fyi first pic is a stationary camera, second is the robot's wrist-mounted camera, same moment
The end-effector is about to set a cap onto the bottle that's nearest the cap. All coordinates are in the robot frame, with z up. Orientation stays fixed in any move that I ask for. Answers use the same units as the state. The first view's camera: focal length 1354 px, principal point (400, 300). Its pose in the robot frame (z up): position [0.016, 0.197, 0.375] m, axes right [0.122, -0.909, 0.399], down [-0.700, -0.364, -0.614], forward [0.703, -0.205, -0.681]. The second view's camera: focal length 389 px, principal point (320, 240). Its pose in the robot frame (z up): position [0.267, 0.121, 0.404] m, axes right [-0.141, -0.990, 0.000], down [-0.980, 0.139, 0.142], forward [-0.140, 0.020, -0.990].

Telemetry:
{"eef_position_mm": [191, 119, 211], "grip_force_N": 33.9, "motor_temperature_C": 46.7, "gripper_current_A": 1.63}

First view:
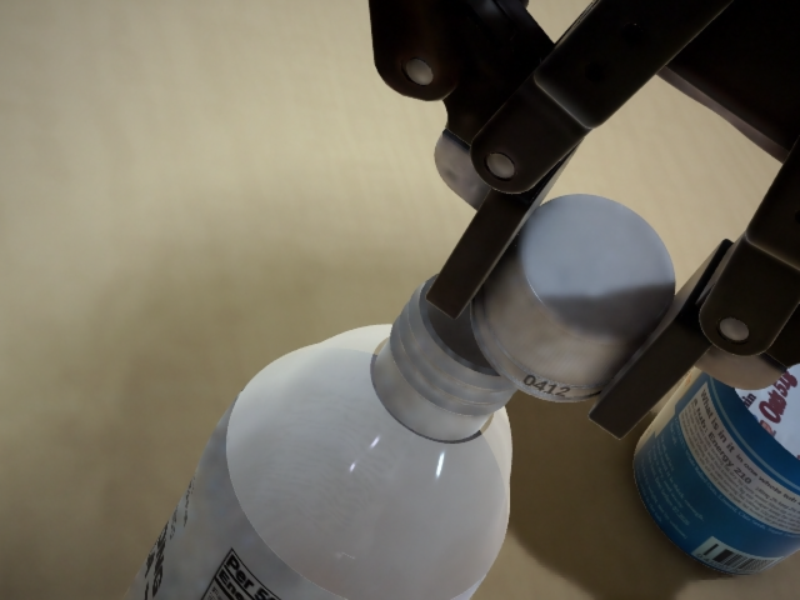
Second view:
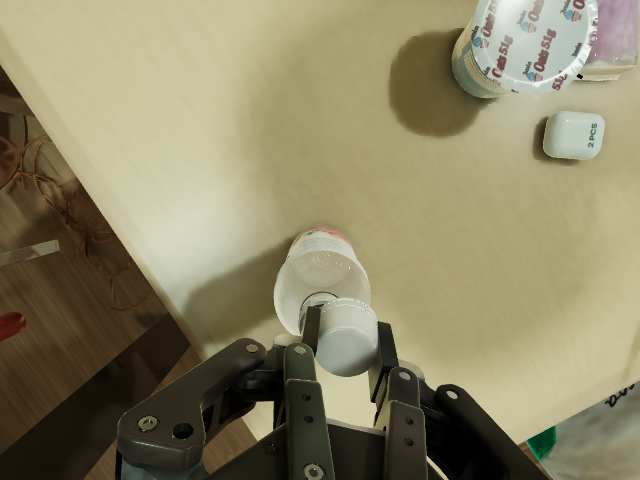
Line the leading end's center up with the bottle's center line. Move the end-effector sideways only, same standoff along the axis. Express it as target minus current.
[-2, 13, 0]

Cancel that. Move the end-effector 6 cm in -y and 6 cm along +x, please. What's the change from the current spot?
[60, -60, 0]
